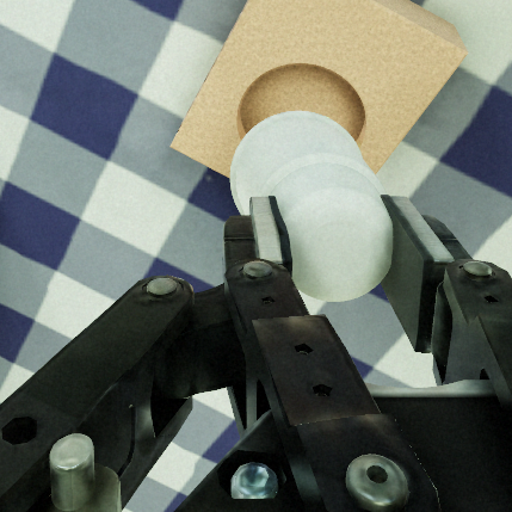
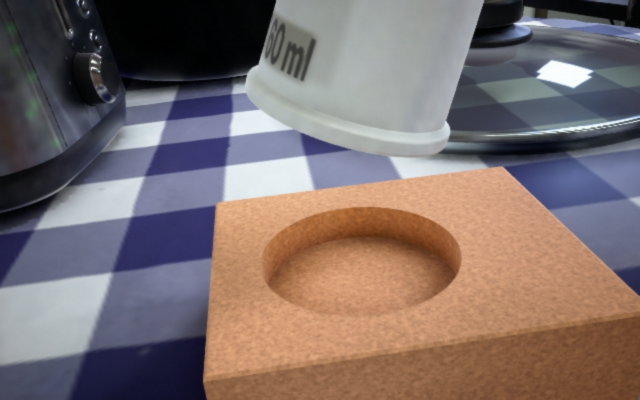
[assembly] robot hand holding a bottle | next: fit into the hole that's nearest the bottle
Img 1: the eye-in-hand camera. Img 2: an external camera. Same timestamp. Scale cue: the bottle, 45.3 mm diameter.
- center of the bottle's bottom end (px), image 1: (296, 176)
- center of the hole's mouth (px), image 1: (300, 123)
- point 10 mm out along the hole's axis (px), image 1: (298, 135)
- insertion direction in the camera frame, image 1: [0.18, -0.44, 0.88]
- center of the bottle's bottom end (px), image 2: (346, 113)
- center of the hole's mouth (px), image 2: (359, 253)
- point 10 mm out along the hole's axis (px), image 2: (357, 218)
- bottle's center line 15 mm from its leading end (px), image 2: (366, 46)
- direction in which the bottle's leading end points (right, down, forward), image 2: [-0.26, 0.87, 0.42]
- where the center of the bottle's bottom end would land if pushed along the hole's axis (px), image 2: (354, 257)
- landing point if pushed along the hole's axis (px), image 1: (302, 128)
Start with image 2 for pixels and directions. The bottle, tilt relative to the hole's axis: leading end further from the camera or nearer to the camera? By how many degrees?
1 degree nearer
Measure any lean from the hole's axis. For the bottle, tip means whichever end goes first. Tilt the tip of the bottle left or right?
Right
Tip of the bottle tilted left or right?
Left
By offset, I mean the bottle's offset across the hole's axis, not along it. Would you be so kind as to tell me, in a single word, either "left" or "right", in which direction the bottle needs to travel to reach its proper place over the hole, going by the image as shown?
right
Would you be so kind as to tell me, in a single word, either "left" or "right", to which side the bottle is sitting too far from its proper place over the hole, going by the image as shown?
left
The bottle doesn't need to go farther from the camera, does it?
Yes, it does.
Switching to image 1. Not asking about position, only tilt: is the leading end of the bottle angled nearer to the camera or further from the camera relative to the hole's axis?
further
